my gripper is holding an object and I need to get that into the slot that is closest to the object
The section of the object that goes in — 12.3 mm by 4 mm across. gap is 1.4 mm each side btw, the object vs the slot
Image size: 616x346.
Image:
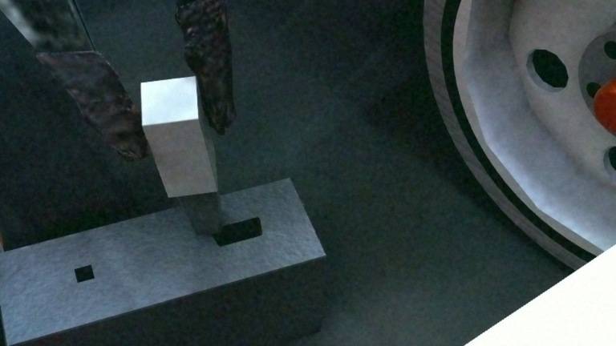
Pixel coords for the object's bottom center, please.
(209, 229)
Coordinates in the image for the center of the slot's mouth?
(237, 232)
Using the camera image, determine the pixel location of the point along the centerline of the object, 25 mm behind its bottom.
(196, 187)
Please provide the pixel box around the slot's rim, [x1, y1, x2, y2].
[210, 217, 262, 246]
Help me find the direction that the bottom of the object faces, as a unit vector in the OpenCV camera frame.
[0.04, 0.50, 0.87]
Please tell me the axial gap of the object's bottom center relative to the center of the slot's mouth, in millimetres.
2.1
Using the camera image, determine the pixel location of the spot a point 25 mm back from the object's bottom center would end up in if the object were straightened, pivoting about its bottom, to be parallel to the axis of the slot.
(204, 174)
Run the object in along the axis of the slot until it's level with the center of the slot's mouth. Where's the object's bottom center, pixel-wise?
(209, 234)
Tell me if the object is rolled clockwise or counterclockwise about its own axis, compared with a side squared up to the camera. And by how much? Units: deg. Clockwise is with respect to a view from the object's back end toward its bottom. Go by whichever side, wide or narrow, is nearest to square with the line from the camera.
11° clockwise
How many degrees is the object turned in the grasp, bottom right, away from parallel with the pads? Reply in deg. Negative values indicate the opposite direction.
-4
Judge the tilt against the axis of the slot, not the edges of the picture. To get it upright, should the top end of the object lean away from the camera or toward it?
away
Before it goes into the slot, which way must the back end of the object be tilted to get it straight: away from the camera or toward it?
The back end must be tilted 10° away from the camera.
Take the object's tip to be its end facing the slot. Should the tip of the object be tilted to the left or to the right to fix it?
The tip should be tilted to the left.
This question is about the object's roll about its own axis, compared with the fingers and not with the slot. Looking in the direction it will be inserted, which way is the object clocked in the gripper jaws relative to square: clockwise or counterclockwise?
Clockwise
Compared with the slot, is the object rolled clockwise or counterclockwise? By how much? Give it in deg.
13° clockwise
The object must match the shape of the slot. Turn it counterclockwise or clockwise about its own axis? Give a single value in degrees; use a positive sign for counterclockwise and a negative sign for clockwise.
13
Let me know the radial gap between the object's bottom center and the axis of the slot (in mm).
8.2
